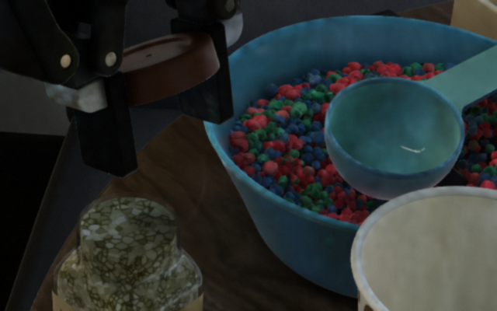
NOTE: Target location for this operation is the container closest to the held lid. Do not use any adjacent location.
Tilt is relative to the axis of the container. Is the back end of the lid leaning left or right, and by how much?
Left, 18.3°
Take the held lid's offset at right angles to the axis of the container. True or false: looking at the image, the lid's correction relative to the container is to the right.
False
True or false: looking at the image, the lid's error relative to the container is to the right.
True
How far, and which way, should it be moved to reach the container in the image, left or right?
10.0 mm left
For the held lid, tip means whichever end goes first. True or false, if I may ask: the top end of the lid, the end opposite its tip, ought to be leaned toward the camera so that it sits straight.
True
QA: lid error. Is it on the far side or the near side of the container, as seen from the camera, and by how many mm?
Far side, 19.7 mm
